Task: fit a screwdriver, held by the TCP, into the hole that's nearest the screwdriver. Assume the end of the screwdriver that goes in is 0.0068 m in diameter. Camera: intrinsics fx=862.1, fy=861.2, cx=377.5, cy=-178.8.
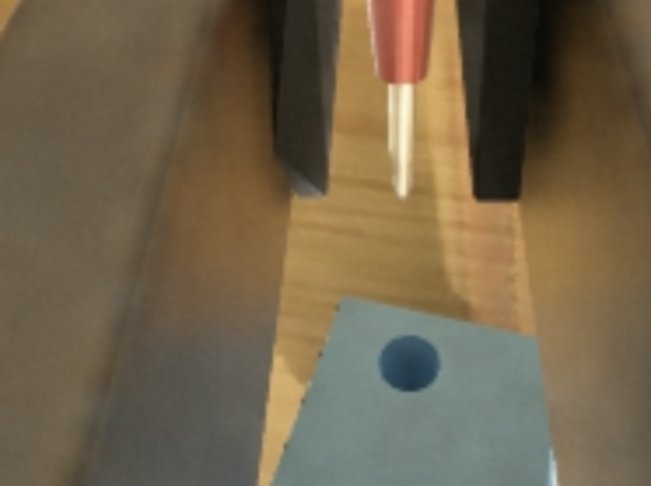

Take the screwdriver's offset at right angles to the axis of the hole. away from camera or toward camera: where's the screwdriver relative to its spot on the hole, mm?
toward camera, 3.1 mm
